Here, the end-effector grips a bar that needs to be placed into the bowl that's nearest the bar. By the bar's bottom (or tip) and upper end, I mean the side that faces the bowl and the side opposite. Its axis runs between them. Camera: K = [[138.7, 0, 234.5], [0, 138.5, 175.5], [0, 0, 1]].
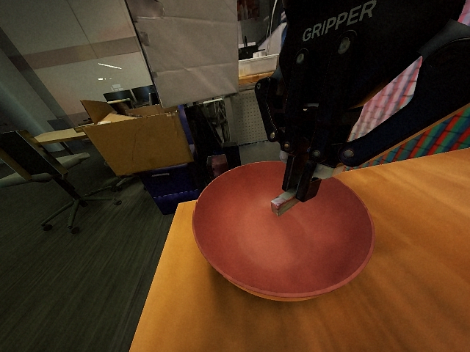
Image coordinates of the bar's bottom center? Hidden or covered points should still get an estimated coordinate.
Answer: [296, 198]
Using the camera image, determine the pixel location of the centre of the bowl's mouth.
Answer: [269, 197]
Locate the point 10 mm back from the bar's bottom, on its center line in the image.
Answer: [296, 190]
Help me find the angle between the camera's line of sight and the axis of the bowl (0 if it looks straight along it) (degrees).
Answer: 47°
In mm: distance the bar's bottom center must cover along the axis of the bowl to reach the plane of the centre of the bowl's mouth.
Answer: 6.9 mm
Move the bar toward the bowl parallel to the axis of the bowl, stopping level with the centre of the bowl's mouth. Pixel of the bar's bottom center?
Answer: [295, 203]
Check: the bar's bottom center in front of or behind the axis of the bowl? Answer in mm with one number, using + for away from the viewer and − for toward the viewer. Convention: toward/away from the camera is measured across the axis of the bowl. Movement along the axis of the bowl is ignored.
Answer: -4.7
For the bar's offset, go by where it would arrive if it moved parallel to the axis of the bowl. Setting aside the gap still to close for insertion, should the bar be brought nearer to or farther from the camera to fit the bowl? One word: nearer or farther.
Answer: farther
